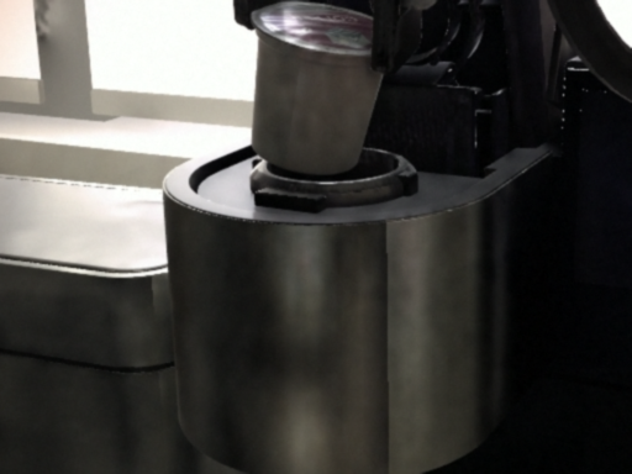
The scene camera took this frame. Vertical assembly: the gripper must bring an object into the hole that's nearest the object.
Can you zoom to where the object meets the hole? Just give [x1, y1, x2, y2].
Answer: [140, 0, 450, 310]
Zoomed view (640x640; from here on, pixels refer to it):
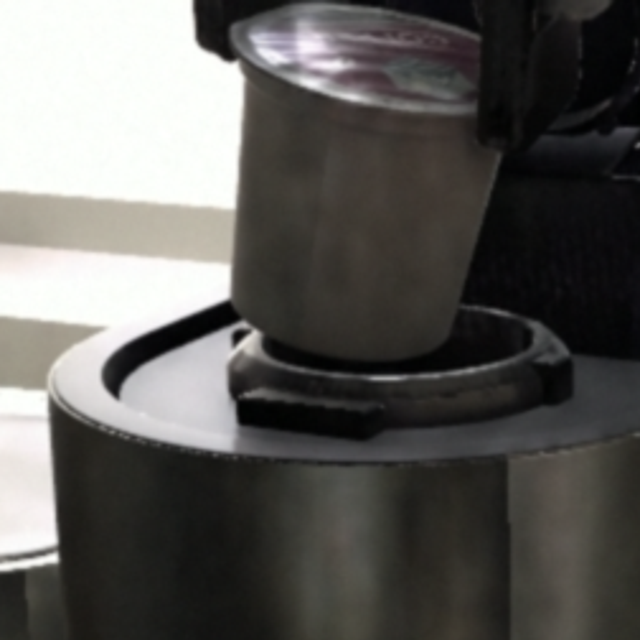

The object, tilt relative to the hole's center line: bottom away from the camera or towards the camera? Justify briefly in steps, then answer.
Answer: If it were straight, the object would be seen about 76° from end-on
It's seen about 66° from end-on
Its tail end leans 76 - 66 = 10° towards the camera, so its bottom points away from the camera
Answer: away

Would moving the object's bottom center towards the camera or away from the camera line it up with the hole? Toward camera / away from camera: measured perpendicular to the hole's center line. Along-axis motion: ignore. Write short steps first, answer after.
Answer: Bottom at [339, 313], hole at [397, 338]
Gap along the axis ≈ 5.7 mm
Pushed straight in, it lands at [341, 346]
Its miss has a component of 6.5 px towards the camera
Scale that way ≈ 1.49 px/mm
Offset = 6.5 / 1.49 = 4.4 mm
Answer: away

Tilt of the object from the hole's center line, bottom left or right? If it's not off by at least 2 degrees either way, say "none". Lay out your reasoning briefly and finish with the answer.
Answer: Bottom at [339, 313]
30 mm back along its center line: [369, 143]
If it were straight, that would be at [334, 132]
The difference has a component of 35.4 px right
At about 6.2 px/mm, that's 35.4 / 6.2 = 5.7 mm
Its tail end leans asin(5.7 / 30) = 11° that way, so its bottom points left
Answer: left

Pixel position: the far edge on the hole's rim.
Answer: [395, 306]

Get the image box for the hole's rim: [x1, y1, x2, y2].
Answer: [261, 306, 534, 374]

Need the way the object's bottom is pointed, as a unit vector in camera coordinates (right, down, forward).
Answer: [-0.16, 0.87, 0.46]

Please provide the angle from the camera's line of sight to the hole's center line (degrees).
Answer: 76 degrees

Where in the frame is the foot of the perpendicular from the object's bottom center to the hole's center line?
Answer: [396, 305]
